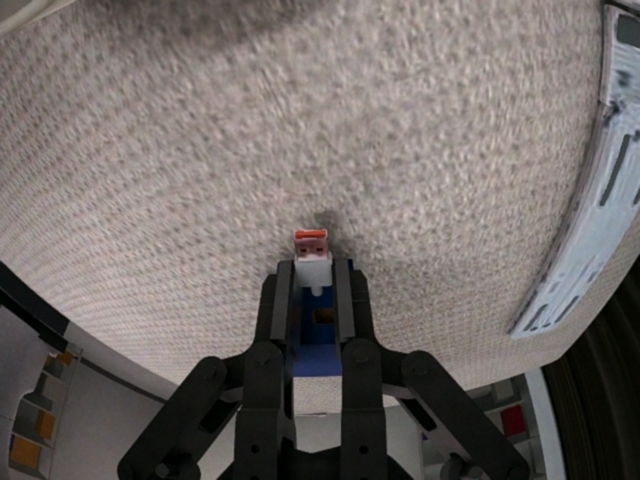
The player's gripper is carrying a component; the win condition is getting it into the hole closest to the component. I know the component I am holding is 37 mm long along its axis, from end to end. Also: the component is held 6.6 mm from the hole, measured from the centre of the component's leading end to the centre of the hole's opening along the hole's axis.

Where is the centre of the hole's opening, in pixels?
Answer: (331, 316)
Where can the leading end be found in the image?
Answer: (317, 292)
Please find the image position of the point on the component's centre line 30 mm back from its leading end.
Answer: (311, 247)
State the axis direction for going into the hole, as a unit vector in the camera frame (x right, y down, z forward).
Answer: [0.05, 0.70, 0.71]
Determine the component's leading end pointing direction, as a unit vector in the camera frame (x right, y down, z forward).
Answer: [0.06, 0.70, 0.71]
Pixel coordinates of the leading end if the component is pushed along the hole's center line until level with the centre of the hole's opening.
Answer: (318, 299)
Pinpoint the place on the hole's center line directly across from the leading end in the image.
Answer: (330, 308)
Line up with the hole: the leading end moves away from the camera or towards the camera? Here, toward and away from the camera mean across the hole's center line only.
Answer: Towards
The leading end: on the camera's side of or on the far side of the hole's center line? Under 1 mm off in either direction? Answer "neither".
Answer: Far side
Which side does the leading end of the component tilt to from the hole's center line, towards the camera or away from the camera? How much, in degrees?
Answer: 0°
